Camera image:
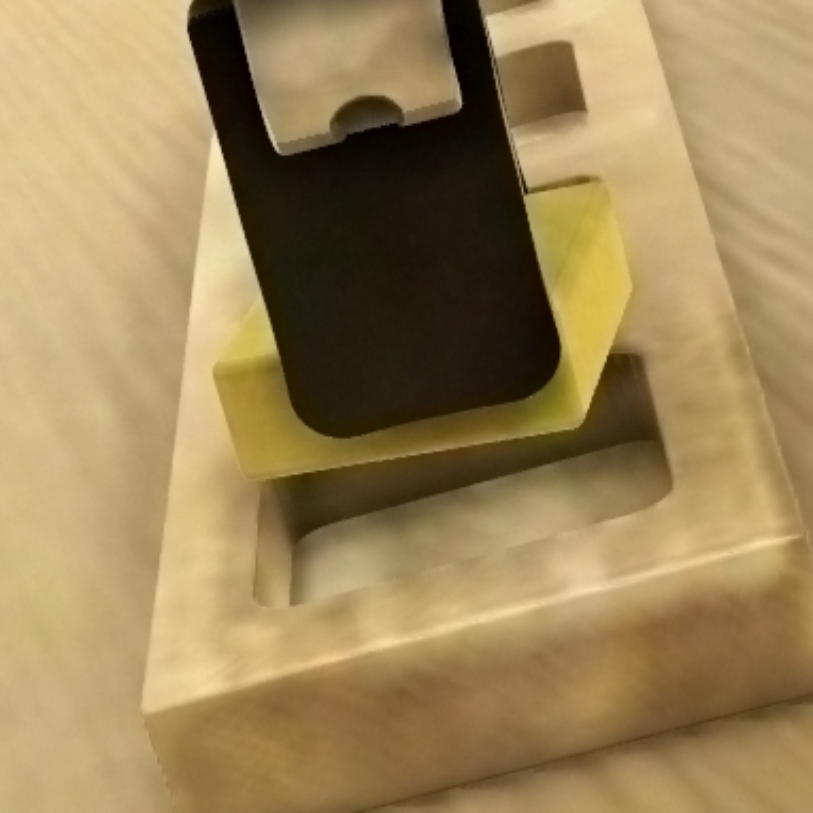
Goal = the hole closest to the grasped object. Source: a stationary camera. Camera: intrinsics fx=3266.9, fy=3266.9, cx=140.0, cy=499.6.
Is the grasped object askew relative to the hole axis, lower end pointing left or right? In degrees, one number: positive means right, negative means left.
-2

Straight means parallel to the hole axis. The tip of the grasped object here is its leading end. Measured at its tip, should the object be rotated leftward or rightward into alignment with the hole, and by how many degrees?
Rightward, 2°

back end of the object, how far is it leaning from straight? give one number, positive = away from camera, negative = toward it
+2°

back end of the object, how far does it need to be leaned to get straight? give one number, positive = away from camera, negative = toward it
-2°

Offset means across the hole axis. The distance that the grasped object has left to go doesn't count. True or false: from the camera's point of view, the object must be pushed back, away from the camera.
False

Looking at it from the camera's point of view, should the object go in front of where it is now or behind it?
front

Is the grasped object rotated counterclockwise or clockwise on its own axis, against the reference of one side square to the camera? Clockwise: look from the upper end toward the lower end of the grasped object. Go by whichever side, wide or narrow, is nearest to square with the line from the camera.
Clockwise

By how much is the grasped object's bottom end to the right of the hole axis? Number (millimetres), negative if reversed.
1.3

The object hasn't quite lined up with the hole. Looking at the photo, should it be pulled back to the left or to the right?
It should be pulled back to the left.

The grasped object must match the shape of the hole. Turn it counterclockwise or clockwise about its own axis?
Counterclockwise

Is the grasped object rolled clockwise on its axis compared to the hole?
Yes

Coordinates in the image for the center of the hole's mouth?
(455, 472)

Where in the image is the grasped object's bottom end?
(444, 386)

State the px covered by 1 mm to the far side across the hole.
4.5

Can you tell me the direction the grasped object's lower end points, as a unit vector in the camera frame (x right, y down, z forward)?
[0.27, 0.90, 0.34]

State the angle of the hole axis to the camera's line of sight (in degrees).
67°

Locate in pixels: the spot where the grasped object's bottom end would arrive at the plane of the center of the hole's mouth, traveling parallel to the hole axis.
(469, 464)
